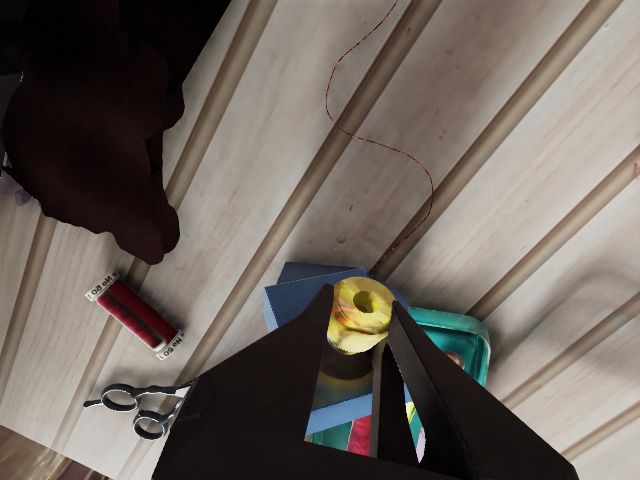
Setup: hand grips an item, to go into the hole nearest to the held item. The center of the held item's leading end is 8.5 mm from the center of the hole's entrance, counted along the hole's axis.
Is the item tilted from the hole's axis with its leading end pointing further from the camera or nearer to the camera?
further
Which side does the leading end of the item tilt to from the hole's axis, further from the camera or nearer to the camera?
further
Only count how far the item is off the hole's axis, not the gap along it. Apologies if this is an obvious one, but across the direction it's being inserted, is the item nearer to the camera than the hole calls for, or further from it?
nearer
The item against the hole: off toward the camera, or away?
toward the camera
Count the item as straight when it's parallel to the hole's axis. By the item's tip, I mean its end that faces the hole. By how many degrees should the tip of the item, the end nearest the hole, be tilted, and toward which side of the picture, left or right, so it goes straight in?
9° to the right
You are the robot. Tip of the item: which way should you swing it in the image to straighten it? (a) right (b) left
a
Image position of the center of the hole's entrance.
(343, 347)
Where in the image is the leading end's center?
(345, 337)
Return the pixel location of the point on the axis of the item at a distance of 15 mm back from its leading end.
(358, 315)
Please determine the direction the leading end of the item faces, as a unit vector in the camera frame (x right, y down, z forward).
[-0.25, 0.67, 0.70]
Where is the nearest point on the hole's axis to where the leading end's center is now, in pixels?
(347, 333)
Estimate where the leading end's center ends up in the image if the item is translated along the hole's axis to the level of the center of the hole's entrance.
(342, 351)
